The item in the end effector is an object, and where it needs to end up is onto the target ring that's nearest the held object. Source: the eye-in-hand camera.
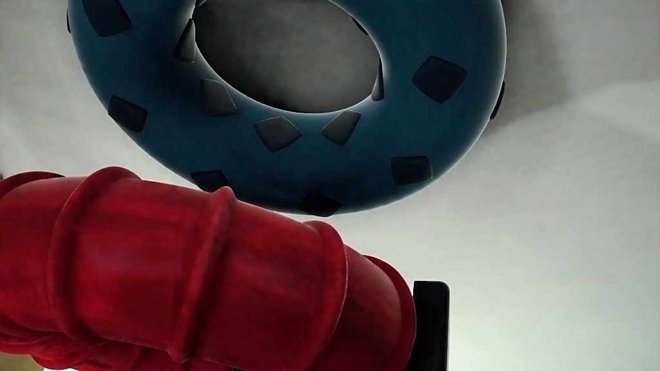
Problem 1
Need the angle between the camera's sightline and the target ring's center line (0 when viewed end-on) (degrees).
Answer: 45.0
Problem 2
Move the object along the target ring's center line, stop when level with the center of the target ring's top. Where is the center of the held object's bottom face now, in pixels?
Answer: (239, 170)
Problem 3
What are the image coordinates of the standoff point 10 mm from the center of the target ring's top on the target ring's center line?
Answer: (256, 134)
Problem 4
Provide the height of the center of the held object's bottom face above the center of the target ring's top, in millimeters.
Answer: 24.0
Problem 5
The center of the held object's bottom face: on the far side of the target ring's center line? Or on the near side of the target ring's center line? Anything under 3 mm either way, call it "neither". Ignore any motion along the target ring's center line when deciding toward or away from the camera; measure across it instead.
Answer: Far side
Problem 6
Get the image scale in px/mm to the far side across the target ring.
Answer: 3.3
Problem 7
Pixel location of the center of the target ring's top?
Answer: (268, 101)
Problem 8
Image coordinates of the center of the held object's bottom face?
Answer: (211, 251)
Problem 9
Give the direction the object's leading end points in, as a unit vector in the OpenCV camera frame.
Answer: [0.19, -0.89, 0.43]
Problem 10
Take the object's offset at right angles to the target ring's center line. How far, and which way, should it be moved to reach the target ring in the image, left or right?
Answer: 1.0 mm right
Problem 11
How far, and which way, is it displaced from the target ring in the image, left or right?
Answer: 1.0 mm left
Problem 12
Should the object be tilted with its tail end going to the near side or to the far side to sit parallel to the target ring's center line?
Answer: Near side
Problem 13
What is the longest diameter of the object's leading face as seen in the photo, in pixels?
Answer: 390
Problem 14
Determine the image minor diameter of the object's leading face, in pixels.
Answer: 118
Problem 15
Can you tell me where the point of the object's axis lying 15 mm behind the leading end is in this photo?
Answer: (192, 318)
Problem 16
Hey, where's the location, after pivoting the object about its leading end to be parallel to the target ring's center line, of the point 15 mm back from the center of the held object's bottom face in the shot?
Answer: (190, 312)
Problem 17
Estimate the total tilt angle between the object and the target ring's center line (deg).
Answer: 14.3
